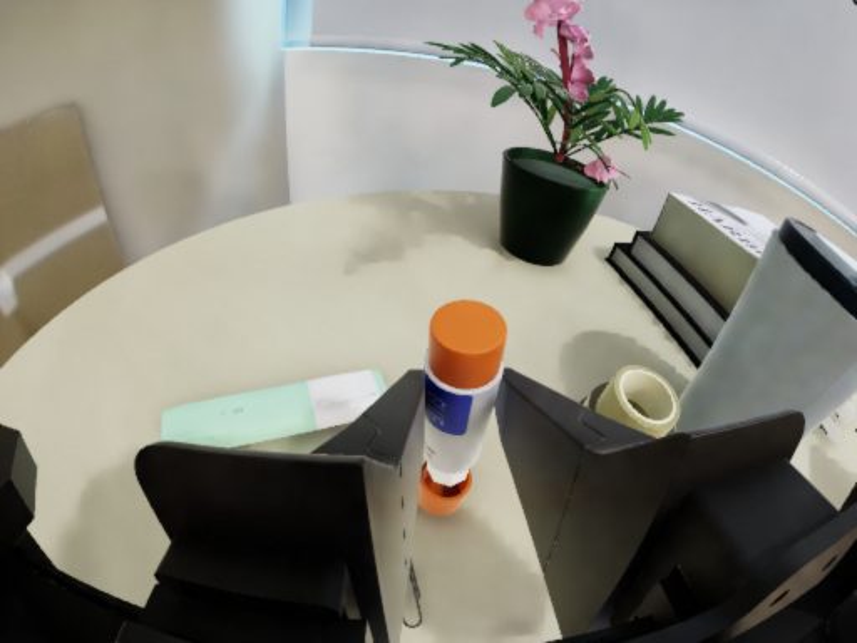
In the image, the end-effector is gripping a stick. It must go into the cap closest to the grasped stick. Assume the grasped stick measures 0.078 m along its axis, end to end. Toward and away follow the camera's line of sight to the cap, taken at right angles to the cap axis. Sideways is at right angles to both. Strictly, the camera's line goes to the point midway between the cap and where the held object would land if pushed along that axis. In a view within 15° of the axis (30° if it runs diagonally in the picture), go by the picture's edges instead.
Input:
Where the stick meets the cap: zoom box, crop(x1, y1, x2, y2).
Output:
crop(340, 350, 510, 520)
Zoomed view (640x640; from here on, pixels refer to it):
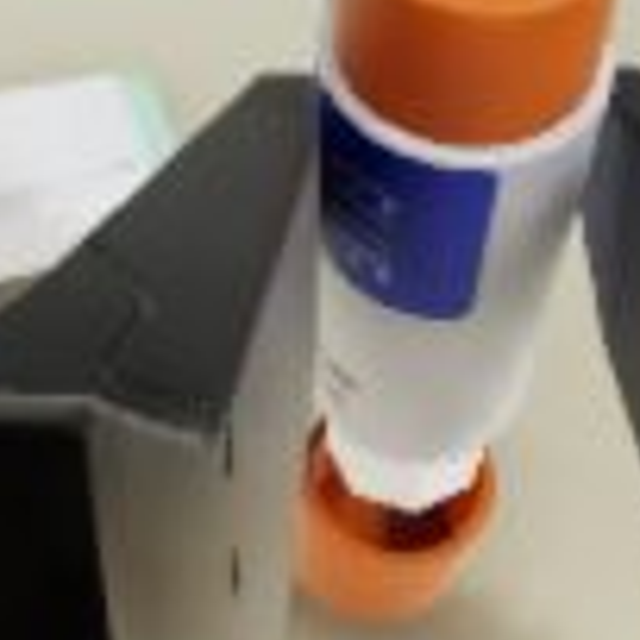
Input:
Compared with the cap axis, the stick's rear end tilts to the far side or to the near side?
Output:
near side
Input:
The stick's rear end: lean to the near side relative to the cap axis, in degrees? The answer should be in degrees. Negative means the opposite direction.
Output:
4
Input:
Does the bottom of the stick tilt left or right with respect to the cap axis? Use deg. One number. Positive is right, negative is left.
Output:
5
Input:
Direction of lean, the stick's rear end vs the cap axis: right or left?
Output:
left
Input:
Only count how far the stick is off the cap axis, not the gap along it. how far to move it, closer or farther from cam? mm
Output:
closer, 1.8 mm
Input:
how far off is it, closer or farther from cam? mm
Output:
farther, 1.8 mm
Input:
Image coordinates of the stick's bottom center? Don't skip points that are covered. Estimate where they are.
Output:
[407, 437]
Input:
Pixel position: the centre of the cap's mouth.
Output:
[398, 475]
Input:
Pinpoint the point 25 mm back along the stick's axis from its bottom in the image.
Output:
[424, 324]
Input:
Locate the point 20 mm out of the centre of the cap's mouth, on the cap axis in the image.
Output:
[433, 389]
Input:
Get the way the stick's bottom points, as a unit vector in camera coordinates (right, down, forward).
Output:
[-0.02, 0.71, 0.70]
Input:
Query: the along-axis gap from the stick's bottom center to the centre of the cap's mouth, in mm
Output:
5.7
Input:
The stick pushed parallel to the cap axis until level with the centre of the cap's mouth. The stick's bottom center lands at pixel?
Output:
[398, 459]
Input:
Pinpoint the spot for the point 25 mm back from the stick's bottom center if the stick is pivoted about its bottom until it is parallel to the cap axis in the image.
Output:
[453, 316]
